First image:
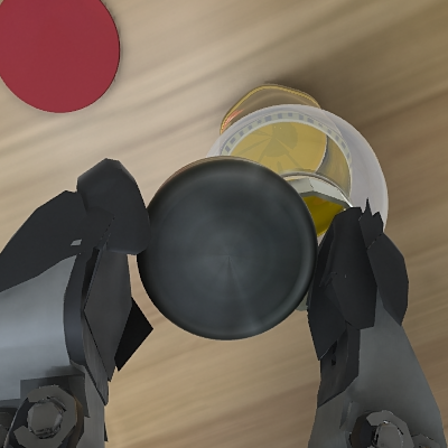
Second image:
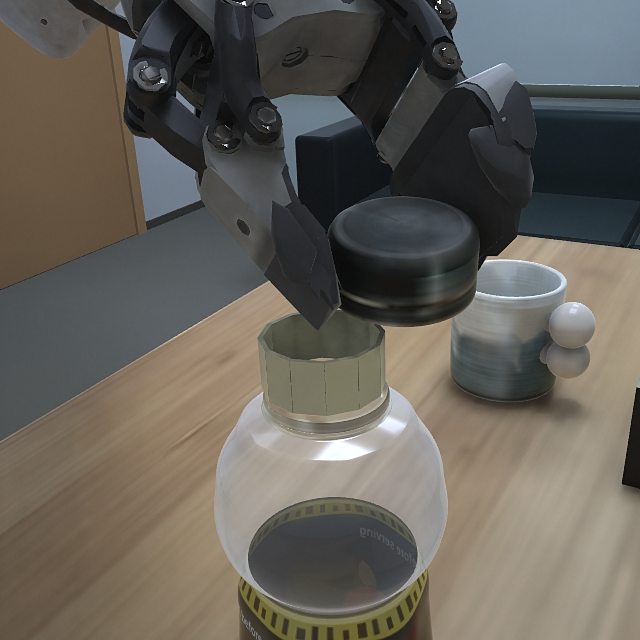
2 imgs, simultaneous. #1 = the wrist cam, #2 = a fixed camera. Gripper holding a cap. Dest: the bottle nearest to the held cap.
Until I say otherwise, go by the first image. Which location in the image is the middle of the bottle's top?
[306, 252]
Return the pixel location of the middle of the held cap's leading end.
[224, 236]
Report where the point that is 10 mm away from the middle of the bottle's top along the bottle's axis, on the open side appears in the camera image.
[310, 267]
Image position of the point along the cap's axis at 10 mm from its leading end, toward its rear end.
[226, 245]
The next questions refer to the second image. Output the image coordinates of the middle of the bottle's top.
[321, 334]
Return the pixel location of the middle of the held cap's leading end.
[400, 286]
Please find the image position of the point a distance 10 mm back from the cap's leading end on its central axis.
[401, 255]
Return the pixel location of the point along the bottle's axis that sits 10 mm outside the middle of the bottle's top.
[320, 301]
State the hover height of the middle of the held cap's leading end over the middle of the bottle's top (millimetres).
10.7
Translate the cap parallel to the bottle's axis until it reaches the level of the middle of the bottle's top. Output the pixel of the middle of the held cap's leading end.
[400, 321]
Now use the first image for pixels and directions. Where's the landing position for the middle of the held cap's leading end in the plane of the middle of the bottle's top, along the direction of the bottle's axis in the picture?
[226, 223]
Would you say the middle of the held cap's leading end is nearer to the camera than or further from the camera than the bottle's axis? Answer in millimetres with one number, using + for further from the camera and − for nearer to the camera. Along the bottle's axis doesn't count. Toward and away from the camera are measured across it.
-10.3
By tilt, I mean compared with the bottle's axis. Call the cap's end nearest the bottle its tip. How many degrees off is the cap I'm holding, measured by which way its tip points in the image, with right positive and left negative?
-6°
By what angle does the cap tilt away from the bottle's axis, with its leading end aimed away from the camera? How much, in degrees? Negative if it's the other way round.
8
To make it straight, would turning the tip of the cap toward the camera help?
Yes
